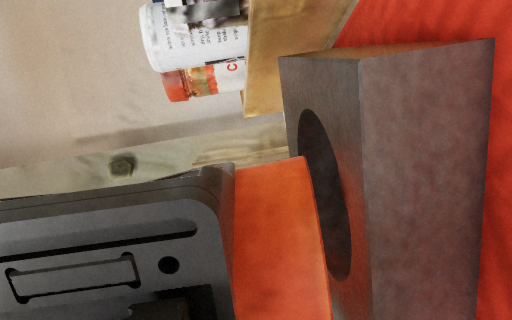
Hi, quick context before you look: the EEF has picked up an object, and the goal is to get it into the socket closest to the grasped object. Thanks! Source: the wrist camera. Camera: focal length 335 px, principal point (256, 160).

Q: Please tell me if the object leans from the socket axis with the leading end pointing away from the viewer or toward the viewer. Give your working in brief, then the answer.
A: If it were straight, the object would be seen about 79° from end-on
It's seen about 87° from end-on
Its rear end leans 87 - 79 = 8° away from the viewer, so its leading end points toward the viewer
Answer: Toward
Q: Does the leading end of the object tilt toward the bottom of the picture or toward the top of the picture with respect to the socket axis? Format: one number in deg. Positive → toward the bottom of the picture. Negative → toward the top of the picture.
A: 4
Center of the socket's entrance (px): (318, 193)
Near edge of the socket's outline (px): (342, 181)
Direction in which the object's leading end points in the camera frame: [0.99, -0.14, -0.09]
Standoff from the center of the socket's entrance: 6.4 mm
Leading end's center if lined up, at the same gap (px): (304, 196)
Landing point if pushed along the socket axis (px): (332, 241)
